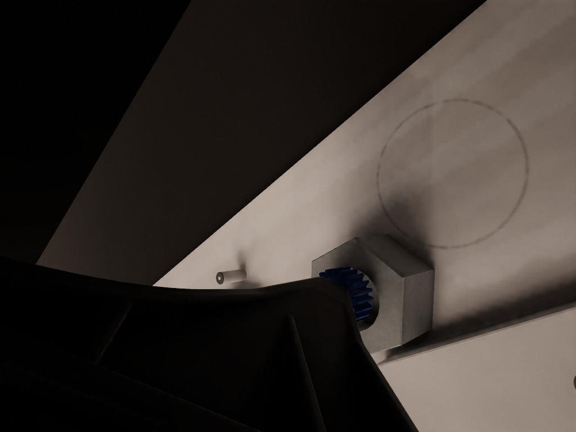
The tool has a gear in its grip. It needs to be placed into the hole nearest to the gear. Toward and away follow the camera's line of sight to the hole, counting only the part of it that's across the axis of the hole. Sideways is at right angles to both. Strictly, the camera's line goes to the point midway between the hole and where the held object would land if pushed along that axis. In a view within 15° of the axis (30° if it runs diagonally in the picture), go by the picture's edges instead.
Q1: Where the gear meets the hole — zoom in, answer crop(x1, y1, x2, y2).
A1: crop(300, 240, 430, 370)
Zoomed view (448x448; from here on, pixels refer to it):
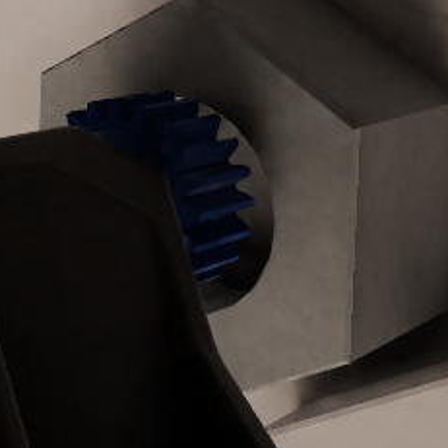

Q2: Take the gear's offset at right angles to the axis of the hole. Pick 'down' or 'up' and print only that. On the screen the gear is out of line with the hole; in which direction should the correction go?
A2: down

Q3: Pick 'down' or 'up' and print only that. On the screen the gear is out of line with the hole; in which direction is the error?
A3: up

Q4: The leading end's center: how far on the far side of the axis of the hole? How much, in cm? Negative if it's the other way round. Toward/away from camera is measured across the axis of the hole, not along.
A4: -0.3

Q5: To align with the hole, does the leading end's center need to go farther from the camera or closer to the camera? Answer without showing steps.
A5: farther

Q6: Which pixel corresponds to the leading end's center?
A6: x=170, y=187

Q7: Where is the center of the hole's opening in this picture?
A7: x=178, y=204

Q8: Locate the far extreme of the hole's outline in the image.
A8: x=97, y=227

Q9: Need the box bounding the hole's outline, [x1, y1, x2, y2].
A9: [92, 96, 273, 314]

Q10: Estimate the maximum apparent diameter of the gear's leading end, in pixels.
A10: 198 px

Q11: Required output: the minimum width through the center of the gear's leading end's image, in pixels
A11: 155 px

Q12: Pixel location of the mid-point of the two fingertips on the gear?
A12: x=61, y=206

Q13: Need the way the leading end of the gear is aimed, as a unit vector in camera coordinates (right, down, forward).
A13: [0.69, 0.01, 0.72]

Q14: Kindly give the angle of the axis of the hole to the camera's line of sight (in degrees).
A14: 35.8°

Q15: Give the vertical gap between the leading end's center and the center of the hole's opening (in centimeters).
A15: 0.4 cm

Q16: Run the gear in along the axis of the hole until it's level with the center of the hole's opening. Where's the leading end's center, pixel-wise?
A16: x=191, y=181

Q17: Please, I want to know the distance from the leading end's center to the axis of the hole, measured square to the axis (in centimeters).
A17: 0.4 cm
